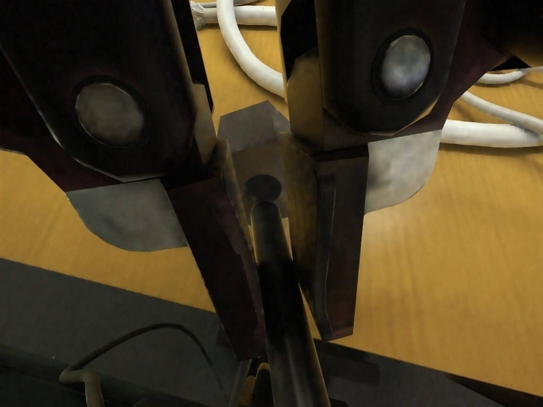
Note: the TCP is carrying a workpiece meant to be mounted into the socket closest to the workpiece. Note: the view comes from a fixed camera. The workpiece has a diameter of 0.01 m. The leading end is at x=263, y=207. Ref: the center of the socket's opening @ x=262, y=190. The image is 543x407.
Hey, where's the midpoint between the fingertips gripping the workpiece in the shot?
x=283, y=305

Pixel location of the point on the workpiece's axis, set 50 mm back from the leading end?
x=299, y=394

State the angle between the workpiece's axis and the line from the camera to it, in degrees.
45 degrees

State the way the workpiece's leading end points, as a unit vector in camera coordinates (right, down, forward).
[-0.16, -0.68, 0.71]

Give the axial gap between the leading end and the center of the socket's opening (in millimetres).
8.7 mm

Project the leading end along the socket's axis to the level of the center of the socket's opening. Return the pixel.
x=262, y=191

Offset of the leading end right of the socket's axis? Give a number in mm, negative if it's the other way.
-0.1

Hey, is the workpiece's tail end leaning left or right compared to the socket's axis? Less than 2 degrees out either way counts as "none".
Right

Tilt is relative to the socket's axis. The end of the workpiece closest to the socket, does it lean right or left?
It leans left.

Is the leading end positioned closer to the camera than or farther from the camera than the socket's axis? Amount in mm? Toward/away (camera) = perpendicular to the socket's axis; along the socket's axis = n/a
Farther, 0.7 mm
